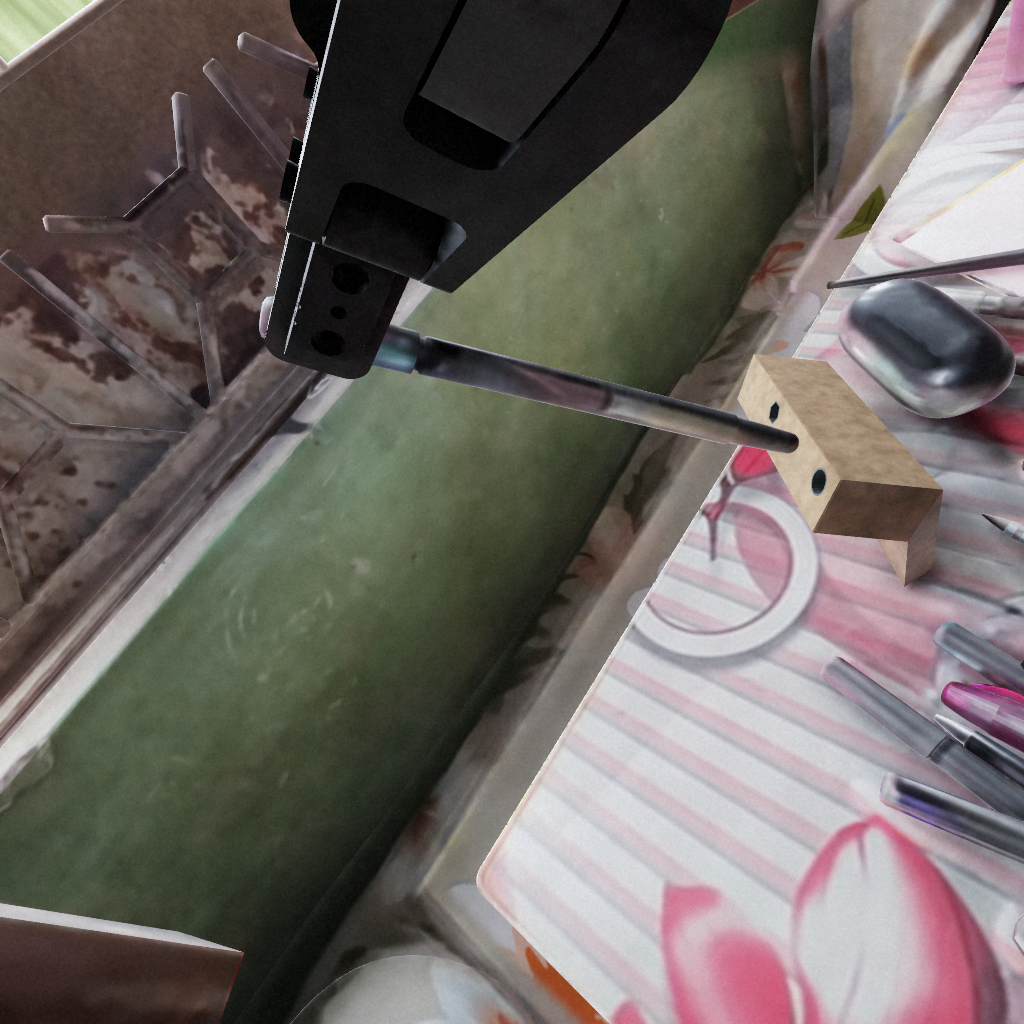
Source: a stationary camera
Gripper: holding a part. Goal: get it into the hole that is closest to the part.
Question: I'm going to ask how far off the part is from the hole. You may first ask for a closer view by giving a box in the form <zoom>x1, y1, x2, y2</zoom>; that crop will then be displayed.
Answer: <zoom>720, 350, 890, 520</zoom>
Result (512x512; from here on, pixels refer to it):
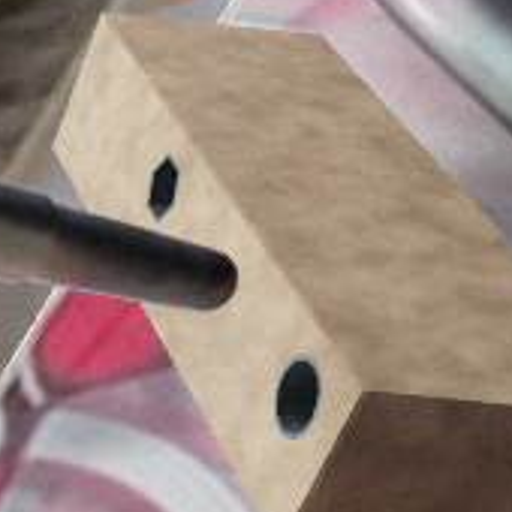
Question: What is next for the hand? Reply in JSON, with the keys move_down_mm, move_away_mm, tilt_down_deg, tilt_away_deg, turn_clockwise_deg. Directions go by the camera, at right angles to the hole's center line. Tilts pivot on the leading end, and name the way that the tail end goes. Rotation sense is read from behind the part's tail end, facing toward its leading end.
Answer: {"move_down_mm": 11.0, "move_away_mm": 1.6, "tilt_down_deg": 5, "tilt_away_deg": 19, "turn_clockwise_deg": 0}
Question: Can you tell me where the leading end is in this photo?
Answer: [218, 283]
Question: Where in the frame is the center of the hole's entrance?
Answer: [297, 397]
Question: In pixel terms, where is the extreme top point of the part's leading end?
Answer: [226, 252]
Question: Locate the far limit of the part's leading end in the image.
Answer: [194, 281]
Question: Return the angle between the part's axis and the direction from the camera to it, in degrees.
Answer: 45°
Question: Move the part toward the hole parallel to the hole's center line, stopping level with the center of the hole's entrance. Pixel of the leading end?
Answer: [322, 294]
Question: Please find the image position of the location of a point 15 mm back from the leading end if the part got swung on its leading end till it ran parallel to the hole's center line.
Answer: [77, 269]
